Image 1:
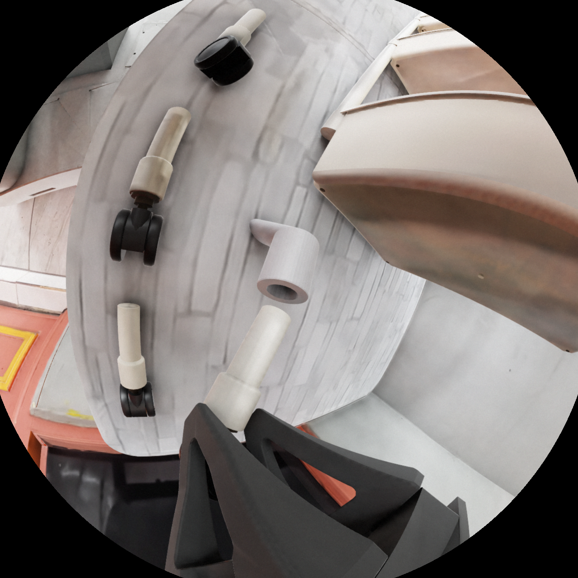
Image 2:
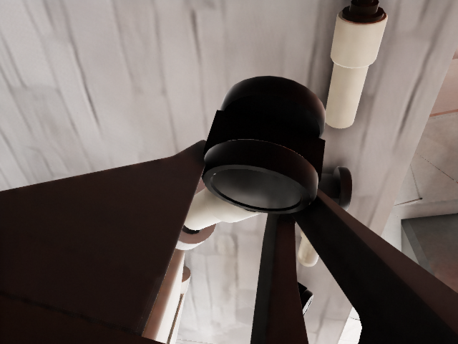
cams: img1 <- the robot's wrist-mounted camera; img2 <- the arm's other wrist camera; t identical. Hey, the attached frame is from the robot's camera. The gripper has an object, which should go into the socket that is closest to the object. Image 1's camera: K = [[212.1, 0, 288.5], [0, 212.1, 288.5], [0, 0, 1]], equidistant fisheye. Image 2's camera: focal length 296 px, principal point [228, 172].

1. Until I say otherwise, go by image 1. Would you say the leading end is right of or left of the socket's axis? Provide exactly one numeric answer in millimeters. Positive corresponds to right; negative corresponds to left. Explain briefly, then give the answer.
Leading end at [276, 314], socket at [282, 292]
Gap along the axis ≈ 11.7 mm
Pushed straight in, it lands at [282, 292]
Its miss has a component of 0.6 px right
Scale that way ≈ 1.98 px/mm
Offset = 0.6 / 1.98 = 0.3 mm
Answer: 0.3

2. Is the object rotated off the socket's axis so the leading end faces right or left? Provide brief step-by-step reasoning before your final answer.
Leading end at [276, 314]
50 mm back along its center line: [227, 409]
If it were straight, that would be at [248, 416]
The difference has a component of 21.9 px left
At about 2.32 px/mm, that's 21.9 / 2.32 = 9.4 mm
Its back end leans asin(9.4 / 50) = 11° that way, so its leading end points right
Answer: Right

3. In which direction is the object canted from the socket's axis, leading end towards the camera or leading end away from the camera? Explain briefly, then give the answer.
If it were straight, the object would be seen about 72° from end-on
It's seen about 68° from end-on
Its back end leans 72 - 68 = 4° towards the camera, so its leading end points away from the camera
Answer: Away

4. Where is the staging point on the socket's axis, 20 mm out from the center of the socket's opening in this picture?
[271, 330]

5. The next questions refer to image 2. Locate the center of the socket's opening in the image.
[192, 218]

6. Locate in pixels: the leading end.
[194, 214]

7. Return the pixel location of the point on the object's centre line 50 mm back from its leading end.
[243, 188]

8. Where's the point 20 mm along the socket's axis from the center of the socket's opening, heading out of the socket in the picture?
[198, 210]

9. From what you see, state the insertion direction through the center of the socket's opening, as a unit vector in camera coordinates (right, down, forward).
[-0.25, 0.33, 0.91]

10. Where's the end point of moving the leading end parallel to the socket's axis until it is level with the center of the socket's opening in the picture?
[191, 218]
